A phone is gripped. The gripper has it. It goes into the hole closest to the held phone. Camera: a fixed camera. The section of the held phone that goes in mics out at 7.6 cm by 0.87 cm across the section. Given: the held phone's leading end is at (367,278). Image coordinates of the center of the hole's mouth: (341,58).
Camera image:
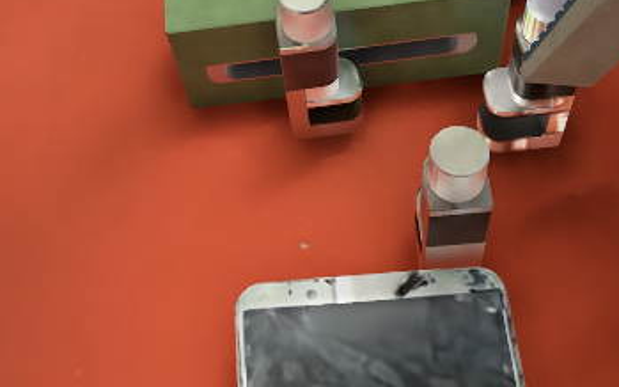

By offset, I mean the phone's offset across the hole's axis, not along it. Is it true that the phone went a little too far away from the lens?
No
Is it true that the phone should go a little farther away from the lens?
Yes
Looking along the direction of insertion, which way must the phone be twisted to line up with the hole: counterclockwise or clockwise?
counterclockwise
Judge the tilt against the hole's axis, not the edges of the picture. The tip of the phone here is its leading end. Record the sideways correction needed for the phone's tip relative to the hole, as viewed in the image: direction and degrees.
Left, 1.5°
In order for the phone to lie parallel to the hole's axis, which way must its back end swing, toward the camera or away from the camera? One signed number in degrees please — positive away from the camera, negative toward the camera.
0.0
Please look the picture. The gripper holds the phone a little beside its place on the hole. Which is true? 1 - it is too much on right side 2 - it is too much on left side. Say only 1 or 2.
2
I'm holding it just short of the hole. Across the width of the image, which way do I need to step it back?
To the right.
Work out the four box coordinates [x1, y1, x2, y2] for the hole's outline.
[224, 35, 459, 80]
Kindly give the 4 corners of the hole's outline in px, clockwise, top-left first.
(224,65), (459,35), (457,52), (228,80)
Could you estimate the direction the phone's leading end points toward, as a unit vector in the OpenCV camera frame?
[-0.04, -0.85, 0.53]
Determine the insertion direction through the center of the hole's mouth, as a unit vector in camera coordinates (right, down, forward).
[-0.06, -0.84, 0.53]
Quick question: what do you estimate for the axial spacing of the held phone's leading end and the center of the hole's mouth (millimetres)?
77.9
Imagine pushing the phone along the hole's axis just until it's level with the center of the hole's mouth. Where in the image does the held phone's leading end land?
(336,54)
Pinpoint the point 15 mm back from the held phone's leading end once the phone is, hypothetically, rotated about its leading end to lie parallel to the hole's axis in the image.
(374,329)
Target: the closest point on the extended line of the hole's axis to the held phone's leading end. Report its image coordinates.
(372,281)
